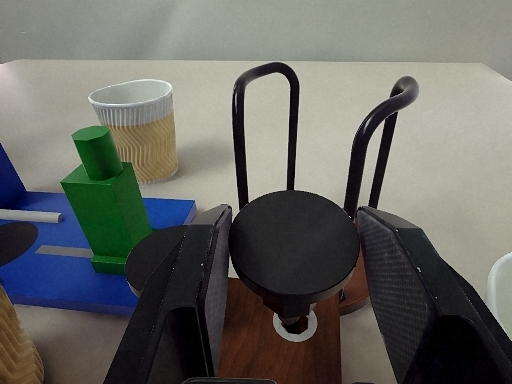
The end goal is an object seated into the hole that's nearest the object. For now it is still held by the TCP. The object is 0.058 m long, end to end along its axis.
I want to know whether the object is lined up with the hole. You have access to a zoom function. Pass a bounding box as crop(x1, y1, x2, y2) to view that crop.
crop(230, 220, 380, 370)
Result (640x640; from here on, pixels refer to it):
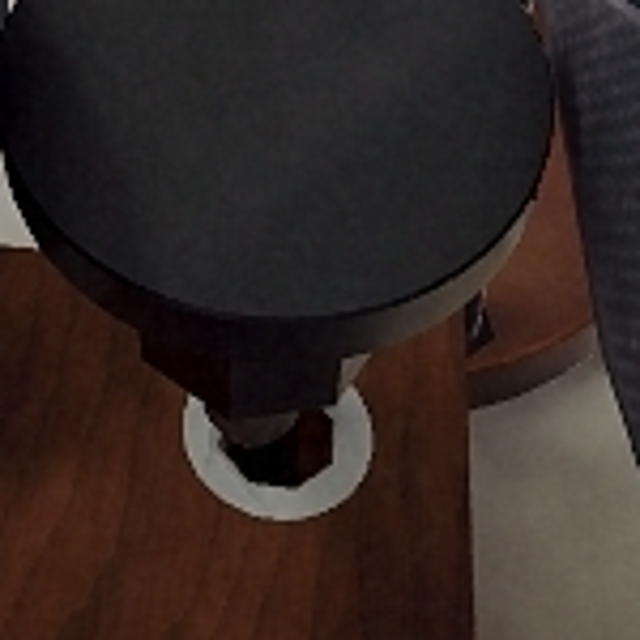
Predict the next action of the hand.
Swing the object's upper end 10° away from the camera, pivoting on its leading end. Move the object 2.9 mm right and 2.8 mm away from the camera. Then push it straight in.
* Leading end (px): [250, 411]
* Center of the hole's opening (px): [277, 429]
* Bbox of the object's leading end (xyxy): [209, 373, 290, 452]
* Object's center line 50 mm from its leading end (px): [265, 127]
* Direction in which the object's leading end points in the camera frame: [0.05, 0.71, 0.70]
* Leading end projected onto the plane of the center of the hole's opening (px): [248, 450]
